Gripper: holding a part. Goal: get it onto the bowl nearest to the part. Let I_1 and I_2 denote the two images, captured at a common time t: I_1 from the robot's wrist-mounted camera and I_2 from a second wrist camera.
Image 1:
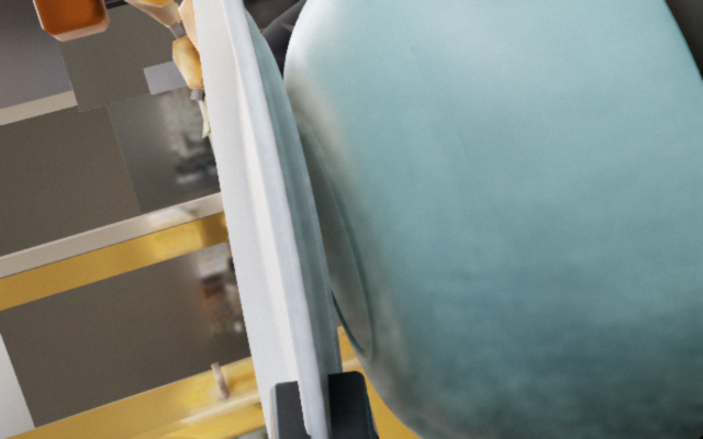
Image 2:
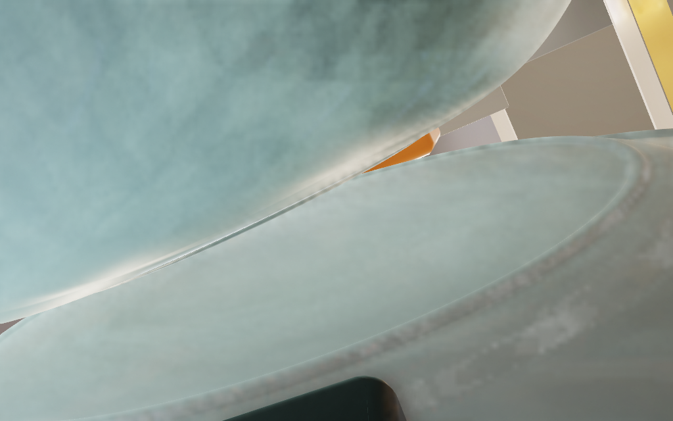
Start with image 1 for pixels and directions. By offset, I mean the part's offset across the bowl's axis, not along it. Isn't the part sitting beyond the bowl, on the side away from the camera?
Yes

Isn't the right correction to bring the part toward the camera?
Yes

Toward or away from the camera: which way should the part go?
Toward the camera

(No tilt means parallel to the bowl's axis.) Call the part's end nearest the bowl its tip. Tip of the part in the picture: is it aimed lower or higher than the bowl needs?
lower
